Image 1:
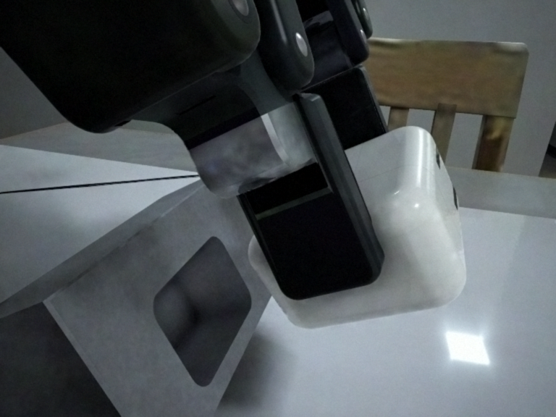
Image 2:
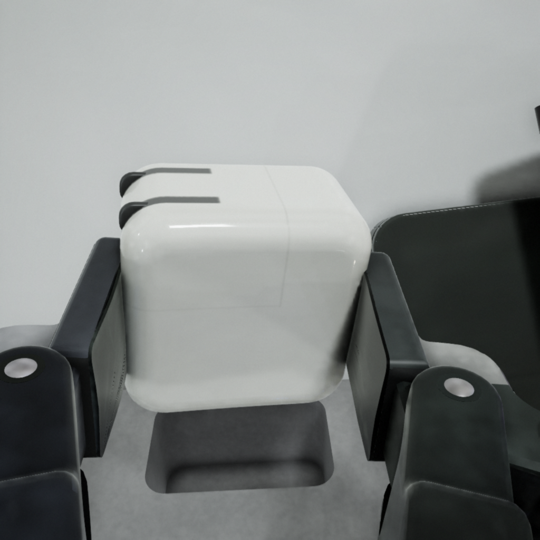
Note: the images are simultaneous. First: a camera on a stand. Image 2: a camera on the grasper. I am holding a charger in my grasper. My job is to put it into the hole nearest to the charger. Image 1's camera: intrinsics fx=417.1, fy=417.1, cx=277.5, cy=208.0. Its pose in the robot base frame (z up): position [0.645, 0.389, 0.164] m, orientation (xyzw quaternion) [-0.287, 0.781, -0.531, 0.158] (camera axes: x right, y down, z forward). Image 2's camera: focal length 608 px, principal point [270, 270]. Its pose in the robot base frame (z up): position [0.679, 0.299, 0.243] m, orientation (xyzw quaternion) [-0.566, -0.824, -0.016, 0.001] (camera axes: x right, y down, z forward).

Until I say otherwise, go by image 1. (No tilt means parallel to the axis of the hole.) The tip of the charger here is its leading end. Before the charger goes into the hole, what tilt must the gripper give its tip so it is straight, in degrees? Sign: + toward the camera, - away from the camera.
+7°
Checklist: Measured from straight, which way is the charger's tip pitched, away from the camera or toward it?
The tip is pitched 7° away from the camera.
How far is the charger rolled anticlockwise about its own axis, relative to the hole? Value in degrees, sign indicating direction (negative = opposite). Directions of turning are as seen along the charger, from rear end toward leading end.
9
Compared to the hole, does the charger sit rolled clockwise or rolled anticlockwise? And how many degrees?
9° anticlockwise
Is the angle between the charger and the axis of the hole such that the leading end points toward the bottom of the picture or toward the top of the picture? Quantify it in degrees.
3° up
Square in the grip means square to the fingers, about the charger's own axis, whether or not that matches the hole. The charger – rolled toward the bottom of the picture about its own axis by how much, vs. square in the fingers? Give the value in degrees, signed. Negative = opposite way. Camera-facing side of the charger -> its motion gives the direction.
10
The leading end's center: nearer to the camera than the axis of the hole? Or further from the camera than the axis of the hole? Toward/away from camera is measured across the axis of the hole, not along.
Nearer
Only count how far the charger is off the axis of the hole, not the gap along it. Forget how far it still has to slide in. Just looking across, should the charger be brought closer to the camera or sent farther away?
farther away
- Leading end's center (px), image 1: [286, 246]
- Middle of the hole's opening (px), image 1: [210, 302]
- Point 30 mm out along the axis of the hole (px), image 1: [293, 276]
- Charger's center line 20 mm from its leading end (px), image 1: [349, 227]
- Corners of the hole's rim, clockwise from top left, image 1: [216, 231], [254, 301], [203, 396], [146, 304]
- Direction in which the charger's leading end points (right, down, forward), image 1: [-0.82, 0.29, 0.49]
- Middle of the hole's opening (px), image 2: [240, 440]
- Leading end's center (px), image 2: [229, 371]
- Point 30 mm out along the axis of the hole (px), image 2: [232, 353]
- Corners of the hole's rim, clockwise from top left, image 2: [157, 403], [323, 395], [337, 485], [141, 494]
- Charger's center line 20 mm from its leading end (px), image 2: [236, 298]
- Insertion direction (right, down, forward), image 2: [0.03, 0.85, 0.53]
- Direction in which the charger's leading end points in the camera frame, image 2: [-0.10, 0.85, 0.52]
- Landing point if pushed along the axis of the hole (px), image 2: [238, 468]
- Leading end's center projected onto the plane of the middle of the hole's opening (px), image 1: [197, 278]
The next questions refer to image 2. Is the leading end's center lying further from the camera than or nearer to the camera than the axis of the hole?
Nearer
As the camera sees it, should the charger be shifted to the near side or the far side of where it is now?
the far side
